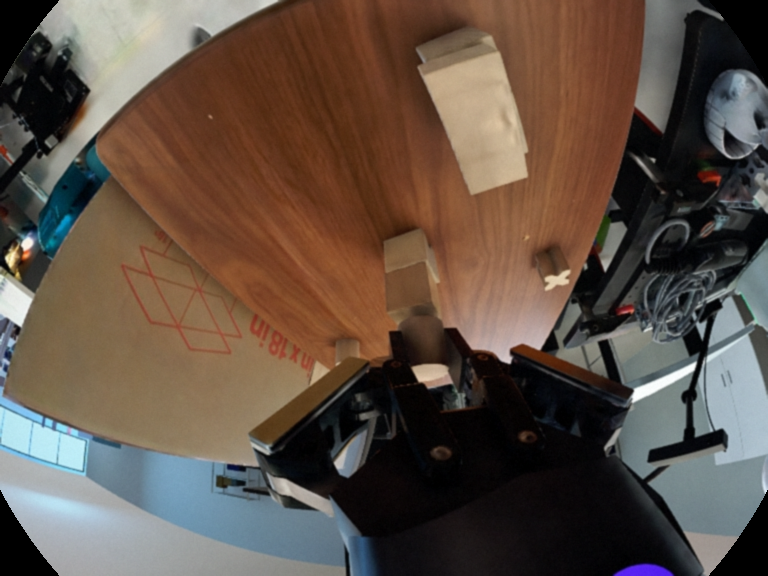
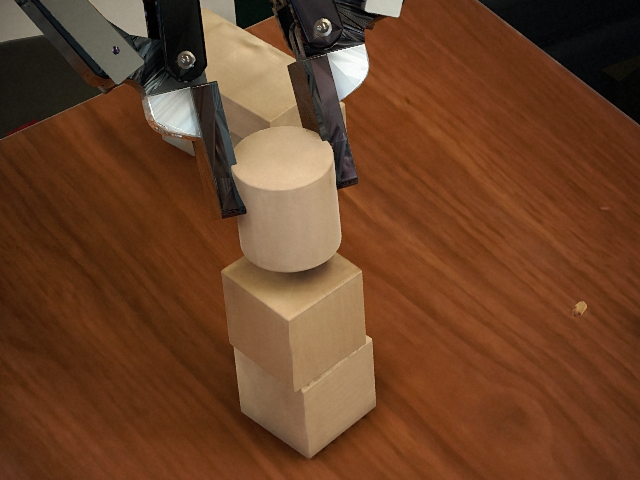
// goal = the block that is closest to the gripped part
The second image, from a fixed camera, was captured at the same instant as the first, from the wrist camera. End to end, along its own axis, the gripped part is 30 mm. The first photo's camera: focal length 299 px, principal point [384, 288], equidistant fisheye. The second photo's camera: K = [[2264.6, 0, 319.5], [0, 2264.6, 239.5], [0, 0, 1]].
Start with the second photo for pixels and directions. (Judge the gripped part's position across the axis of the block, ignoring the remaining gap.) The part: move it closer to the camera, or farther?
Closer
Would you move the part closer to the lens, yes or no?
Yes
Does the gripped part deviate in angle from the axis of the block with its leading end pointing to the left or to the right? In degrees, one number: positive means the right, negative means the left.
1
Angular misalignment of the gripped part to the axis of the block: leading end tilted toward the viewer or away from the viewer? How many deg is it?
3° toward
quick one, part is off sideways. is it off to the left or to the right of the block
to the right
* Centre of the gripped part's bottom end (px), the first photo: [420, 327]
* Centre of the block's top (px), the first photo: [415, 317]
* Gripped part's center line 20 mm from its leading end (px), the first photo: [423, 357]
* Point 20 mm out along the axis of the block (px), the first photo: [419, 346]
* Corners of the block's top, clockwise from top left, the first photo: [385, 312], [431, 301], [443, 321], [402, 331]
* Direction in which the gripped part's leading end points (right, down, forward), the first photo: [-0.05, -0.80, 0.60]
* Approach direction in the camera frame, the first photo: [-0.05, -0.83, 0.56]
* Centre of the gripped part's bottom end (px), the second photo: [291, 240]
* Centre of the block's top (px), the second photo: [291, 269]
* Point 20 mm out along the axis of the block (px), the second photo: [286, 217]
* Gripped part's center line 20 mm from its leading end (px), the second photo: [285, 185]
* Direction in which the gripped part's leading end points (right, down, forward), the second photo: [0.07, 0.77, 0.64]
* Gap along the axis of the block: 0.008 m
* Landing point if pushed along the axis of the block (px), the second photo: [292, 262]
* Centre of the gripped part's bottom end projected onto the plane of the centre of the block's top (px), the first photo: [418, 315]
